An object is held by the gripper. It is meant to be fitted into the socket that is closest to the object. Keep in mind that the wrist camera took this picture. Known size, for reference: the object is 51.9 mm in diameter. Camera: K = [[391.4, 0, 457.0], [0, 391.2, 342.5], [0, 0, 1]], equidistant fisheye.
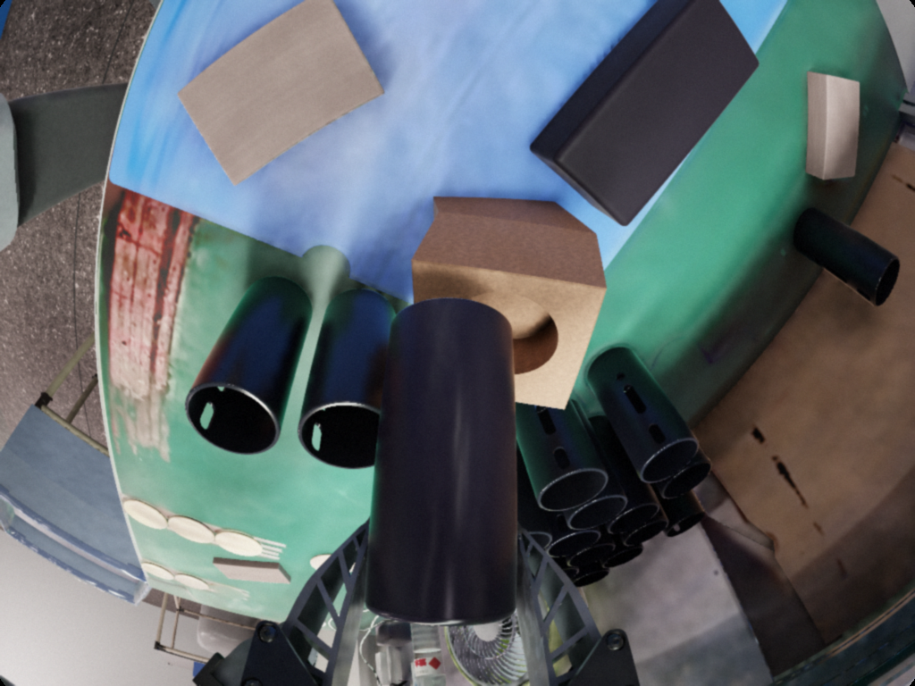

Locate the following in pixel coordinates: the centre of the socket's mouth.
(503,337)

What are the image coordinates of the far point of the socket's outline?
(492,372)

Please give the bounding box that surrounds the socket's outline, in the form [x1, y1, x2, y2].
[449, 292, 558, 374]

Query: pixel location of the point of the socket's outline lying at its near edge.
(515,294)

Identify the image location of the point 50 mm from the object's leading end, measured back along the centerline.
(446,447)

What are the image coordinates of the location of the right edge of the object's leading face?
(511,336)

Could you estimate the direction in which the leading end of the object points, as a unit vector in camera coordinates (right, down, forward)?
[0.03, -0.87, 0.49]

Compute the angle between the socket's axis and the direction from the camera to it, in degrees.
42.8 degrees

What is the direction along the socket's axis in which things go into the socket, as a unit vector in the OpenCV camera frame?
[0.20, -0.68, 0.71]

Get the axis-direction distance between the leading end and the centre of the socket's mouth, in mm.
16 mm

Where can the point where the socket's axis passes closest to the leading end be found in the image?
(498,361)

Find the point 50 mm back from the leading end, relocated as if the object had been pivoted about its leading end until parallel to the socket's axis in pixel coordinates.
(421,428)

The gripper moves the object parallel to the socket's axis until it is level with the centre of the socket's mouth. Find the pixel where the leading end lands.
(459,308)

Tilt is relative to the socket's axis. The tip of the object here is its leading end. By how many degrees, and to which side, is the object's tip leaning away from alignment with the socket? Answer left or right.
11.4 degrees, left

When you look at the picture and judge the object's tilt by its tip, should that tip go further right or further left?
The tip should go further right.

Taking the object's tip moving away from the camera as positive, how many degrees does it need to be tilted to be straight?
15.5°

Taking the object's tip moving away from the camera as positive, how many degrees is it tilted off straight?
-15.5°

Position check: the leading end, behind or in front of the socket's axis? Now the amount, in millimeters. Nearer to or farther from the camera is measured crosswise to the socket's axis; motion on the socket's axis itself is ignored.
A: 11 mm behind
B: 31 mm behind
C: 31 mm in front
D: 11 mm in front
D

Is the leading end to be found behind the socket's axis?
no

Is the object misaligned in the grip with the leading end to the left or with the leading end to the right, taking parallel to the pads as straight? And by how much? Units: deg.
right, 0.1 degrees
